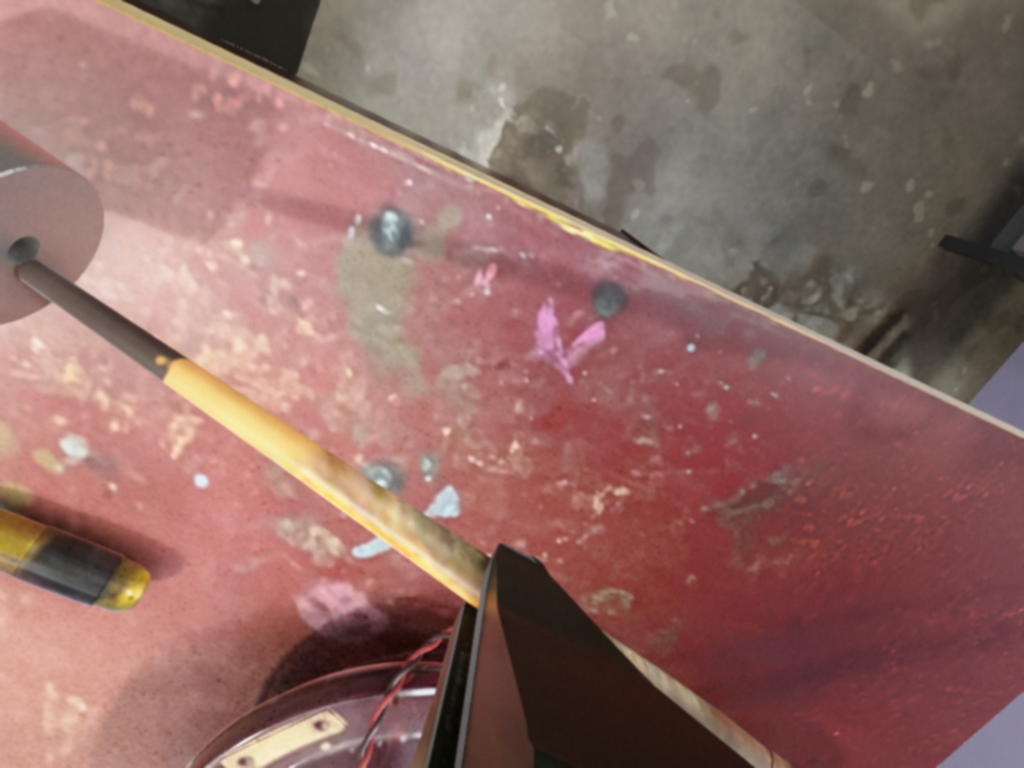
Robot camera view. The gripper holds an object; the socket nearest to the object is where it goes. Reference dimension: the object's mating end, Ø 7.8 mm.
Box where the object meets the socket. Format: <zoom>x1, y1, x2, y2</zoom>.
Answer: <zoom>0, 190, 190, 380</zoom>
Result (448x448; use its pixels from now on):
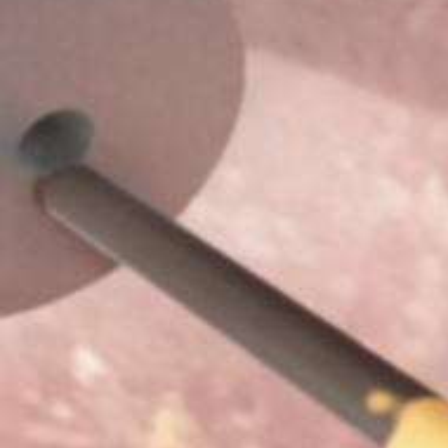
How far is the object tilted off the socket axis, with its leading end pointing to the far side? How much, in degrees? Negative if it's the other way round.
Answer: 6.8
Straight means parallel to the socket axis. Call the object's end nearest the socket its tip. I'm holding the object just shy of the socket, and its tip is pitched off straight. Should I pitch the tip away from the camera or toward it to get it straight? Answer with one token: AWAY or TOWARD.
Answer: TOWARD
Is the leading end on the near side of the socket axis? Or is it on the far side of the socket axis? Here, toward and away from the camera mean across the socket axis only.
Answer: Far side
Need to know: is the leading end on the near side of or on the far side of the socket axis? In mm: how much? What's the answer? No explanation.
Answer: Far side, 3 mm
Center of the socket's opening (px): (56, 142)
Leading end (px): (62, 182)
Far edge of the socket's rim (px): (80, 159)
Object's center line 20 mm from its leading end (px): (198, 276)
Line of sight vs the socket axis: 53.6 deg
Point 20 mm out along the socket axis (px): (207, 245)
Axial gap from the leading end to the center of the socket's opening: 1 mm
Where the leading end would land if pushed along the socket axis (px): (53, 176)
